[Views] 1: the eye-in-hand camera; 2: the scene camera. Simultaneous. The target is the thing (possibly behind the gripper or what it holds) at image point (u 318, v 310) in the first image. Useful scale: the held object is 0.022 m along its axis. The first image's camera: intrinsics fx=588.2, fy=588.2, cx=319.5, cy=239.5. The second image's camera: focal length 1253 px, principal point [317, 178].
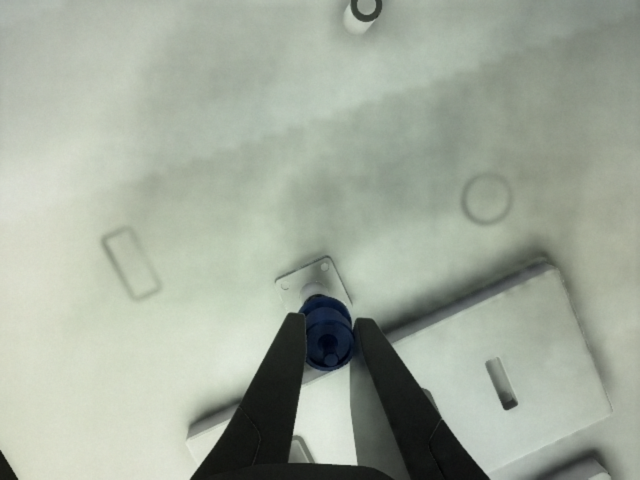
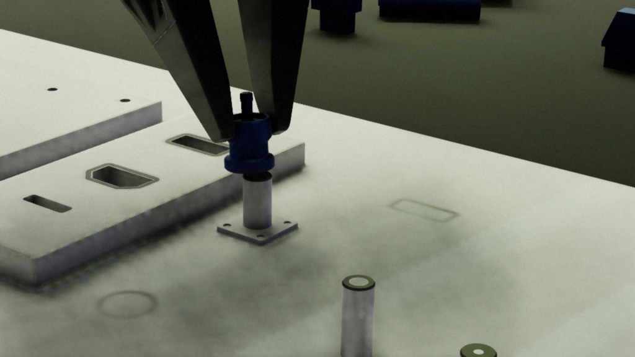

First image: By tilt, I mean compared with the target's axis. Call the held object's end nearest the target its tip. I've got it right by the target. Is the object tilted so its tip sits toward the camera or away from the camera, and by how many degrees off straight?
Tip toward the camera, 6°
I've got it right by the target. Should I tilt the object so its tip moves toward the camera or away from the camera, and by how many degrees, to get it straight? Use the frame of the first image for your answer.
Tip away from the camera, 6°
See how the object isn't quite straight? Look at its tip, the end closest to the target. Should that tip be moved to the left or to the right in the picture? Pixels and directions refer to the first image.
Left
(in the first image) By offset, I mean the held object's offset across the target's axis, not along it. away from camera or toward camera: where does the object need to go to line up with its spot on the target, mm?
toward camera, 2.9 mm
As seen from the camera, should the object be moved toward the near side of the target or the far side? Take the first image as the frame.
near
